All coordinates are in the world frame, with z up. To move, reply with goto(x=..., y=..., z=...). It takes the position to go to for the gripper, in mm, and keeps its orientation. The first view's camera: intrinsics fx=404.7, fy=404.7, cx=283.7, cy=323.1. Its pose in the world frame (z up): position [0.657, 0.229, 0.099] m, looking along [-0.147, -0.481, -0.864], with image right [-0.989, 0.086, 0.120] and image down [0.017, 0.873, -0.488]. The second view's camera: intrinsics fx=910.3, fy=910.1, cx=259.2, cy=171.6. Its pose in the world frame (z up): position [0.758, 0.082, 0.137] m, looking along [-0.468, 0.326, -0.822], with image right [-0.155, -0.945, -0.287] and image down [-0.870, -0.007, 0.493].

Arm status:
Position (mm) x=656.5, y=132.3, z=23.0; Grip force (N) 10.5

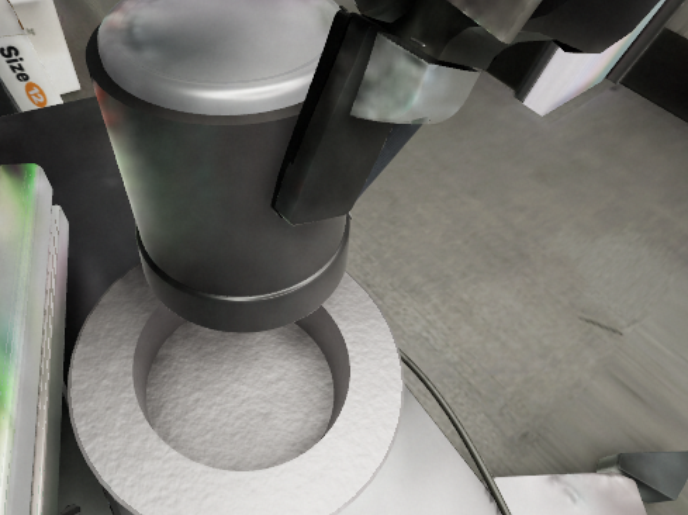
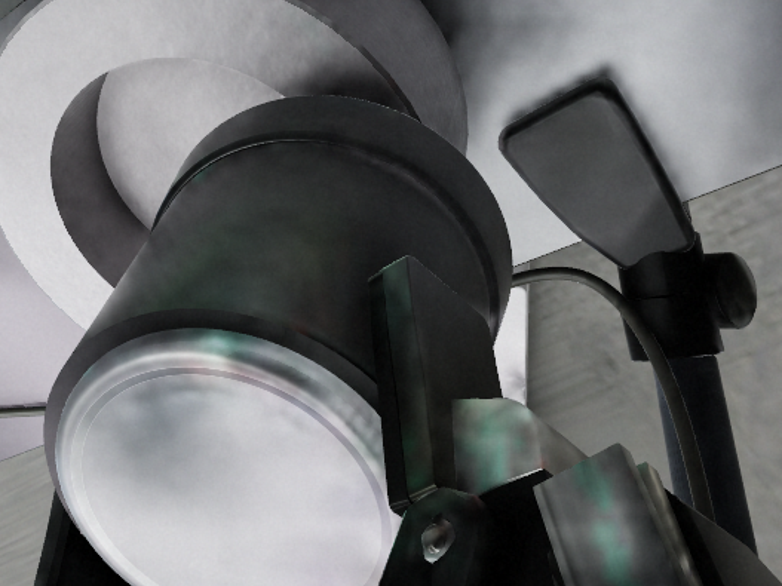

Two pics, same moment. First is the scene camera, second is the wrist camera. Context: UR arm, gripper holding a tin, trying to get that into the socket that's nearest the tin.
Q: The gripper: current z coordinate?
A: 23.0 mm

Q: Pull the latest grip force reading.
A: 10.5 N

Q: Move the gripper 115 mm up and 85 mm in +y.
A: goto(x=656.5, y=217.3, z=138.0)
